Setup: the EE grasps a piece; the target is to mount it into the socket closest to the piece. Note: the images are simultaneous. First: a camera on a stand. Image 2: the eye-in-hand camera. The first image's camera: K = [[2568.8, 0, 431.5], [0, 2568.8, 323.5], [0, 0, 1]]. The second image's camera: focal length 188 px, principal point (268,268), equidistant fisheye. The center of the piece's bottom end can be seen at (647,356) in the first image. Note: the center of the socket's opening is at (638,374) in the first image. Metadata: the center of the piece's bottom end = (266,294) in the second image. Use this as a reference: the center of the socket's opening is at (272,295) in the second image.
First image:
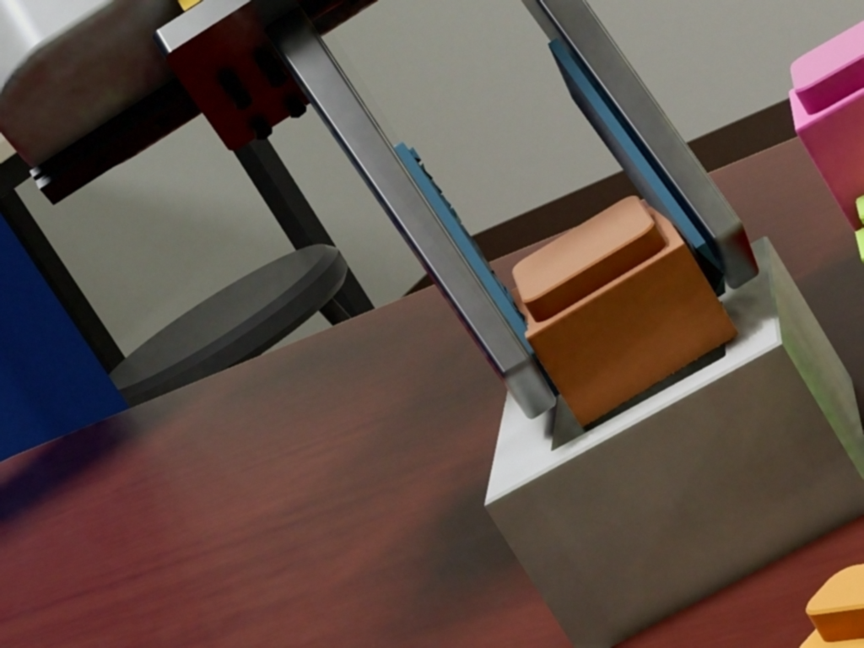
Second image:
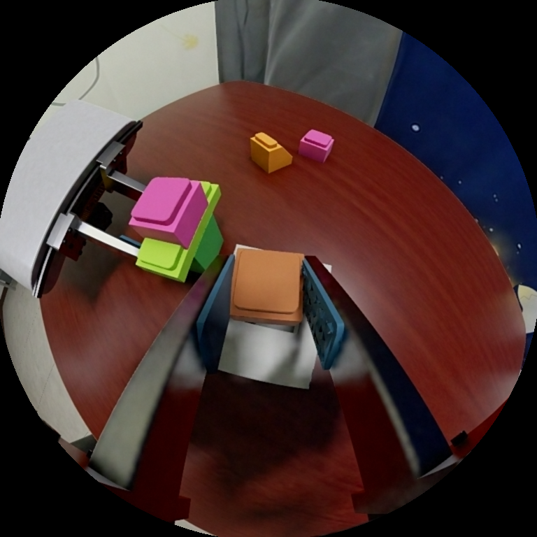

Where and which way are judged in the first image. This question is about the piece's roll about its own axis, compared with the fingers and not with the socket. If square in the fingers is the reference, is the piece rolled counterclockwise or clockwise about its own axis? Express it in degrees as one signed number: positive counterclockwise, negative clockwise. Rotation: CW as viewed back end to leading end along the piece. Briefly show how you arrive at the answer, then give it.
Across its leading end, its midline runs from (571,401) to (724,310)
Square in the fingers, that would run from (572,403) to (722,308)
So it's rolled about 5° clockwise
=> -5

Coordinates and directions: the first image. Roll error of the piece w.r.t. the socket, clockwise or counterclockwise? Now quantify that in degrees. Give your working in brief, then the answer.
Across its leading end, its midline runs from (571,401) to (724,310)
Matched to the socket, that would run from (570,397) to (725,314)
So it's rolled about 8° counterclockwise
=> 8° counterclockwise

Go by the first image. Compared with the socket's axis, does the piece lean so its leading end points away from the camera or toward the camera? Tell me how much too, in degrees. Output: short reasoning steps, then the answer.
Leading end at (647,356)
20 mm back along its center line: (591,264)
If it were straight, that would be at (590,262)
The difference has a component of 1.5 px toward the camera
At about 1.17 px/mm, that's 1.5 / 1.17 = 1.3 mm
Its back end leans asin(1.3 / 20) = 4° that way, so its leading end points away from the camera
=> 4° away

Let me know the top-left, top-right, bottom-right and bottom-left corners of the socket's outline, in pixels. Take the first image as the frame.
(559,390), (722,300), (725,356), (550,451)

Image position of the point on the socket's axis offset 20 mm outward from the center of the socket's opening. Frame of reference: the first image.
(581,280)

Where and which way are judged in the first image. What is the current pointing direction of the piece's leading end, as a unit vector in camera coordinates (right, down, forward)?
[0.52, 0.82, 0.26]

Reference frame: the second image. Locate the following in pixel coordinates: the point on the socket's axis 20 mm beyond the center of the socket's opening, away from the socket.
(274,286)

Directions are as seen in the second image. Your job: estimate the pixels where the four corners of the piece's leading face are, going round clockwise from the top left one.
(241,264), (297,269), (294,326), (233,320)

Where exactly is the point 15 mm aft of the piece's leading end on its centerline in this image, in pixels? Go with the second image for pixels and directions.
(267,285)

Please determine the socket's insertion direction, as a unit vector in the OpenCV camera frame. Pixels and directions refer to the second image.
[-0.02, 0.33, 0.94]

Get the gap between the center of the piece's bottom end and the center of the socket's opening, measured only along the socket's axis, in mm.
2.1

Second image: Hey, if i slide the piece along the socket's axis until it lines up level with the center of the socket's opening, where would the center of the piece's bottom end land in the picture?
(266,294)

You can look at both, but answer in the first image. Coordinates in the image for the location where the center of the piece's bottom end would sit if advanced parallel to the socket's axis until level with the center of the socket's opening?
(653,365)
